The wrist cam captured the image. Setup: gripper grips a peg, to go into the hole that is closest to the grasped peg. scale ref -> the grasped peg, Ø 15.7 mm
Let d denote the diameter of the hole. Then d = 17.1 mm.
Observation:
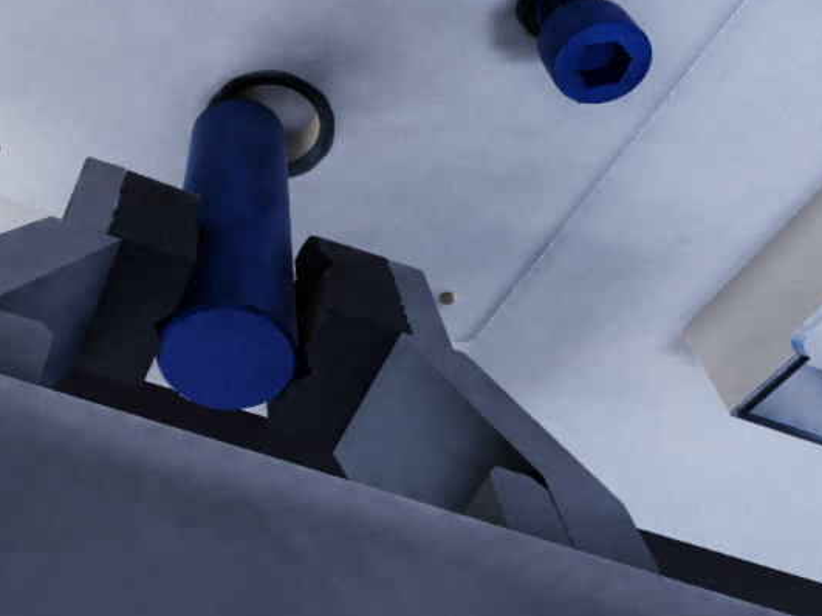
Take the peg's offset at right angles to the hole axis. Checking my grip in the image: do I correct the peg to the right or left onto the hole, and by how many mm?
Right, 5 mm
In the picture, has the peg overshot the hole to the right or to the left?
It has overshot to the left.
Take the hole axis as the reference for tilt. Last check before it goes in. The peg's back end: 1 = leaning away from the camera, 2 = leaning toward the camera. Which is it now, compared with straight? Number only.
2
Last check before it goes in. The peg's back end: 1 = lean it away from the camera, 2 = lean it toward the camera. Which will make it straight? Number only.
1
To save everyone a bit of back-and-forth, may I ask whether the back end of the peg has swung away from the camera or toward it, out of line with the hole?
Toward
